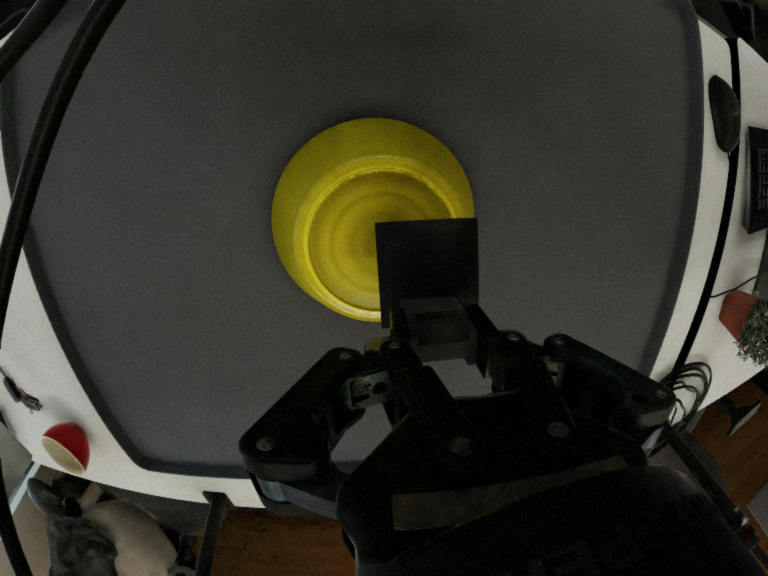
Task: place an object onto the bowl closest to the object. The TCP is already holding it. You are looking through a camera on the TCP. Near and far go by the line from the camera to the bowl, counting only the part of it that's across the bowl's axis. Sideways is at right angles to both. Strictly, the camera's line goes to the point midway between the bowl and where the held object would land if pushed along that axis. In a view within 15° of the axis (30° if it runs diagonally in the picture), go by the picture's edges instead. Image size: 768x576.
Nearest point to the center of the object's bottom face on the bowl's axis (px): (389, 266)
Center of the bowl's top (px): (382, 244)
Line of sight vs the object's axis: 18°
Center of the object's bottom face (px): (428, 271)
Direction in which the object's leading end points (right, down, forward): [-0.03, -0.31, 0.95]
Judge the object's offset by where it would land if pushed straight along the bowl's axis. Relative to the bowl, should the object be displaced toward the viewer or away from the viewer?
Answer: Toward the viewer
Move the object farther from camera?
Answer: No
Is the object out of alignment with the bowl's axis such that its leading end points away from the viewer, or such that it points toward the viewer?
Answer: Away
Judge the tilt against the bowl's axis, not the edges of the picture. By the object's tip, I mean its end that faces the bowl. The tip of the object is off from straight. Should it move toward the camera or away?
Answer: toward
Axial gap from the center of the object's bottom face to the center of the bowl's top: 40.0 mm
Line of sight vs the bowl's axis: 19°
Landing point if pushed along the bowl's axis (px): (415, 249)
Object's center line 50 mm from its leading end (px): (445, 301)
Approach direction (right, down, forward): [-0.10, -0.42, 0.90]
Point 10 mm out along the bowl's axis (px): (384, 249)
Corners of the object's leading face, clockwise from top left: (374, 222), (476, 217), (474, 316), (381, 323)
